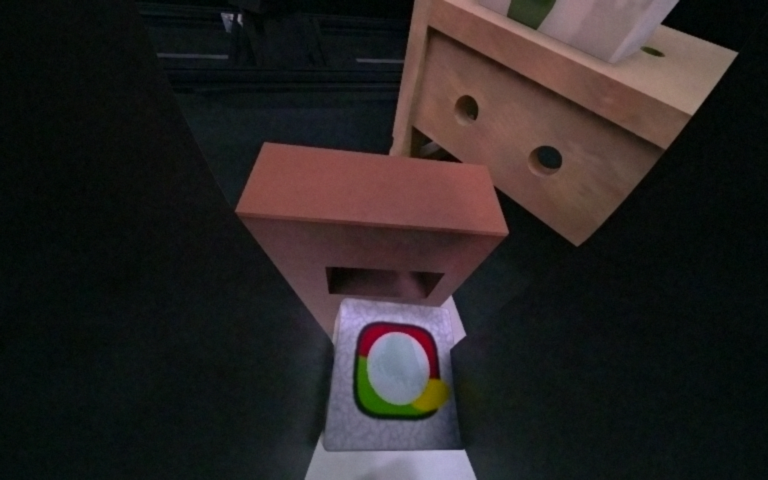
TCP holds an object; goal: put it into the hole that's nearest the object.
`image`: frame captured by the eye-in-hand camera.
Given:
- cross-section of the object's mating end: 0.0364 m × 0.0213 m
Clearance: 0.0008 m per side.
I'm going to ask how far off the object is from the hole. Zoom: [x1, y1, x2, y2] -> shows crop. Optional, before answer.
[220, 160, 540, 480]
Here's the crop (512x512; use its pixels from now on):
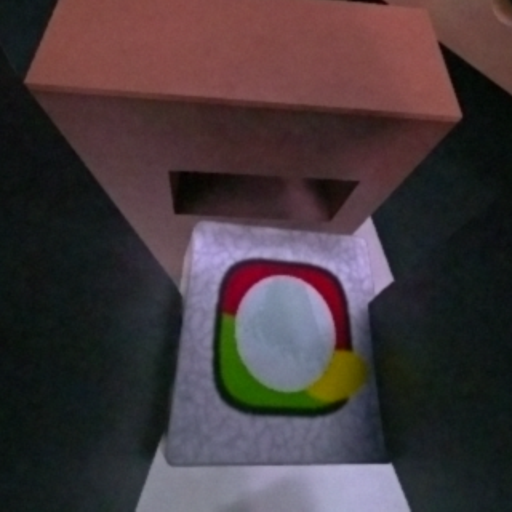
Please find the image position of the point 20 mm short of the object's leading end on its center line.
[271, 345]
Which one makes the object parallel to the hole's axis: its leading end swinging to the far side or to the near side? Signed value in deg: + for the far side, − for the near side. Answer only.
-1
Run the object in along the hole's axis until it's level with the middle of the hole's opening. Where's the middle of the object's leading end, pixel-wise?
[270, 211]
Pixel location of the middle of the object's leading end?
[271, 244]
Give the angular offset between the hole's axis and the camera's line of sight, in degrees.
66
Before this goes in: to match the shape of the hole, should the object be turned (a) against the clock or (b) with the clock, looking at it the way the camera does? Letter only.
a
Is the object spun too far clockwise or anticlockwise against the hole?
clockwise
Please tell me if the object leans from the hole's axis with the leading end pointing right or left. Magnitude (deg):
1° right
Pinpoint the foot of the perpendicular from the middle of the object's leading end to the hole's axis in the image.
[259, 234]
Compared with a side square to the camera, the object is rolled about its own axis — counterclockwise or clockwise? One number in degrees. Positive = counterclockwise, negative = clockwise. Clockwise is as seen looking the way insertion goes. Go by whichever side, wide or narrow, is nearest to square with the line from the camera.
-15
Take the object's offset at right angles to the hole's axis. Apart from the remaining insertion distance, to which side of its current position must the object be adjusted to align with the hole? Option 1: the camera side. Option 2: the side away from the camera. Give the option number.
1
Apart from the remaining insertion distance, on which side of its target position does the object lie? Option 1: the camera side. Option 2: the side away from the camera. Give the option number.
2
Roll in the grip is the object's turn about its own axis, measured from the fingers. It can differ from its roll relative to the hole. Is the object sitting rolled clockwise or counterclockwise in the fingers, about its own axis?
Clockwise
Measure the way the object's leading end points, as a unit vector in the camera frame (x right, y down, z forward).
[0.01, -0.83, 0.56]
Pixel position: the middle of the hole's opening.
[259, 199]
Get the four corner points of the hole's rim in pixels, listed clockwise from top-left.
[168, 169], [360, 181], [330, 221], [174, 214]
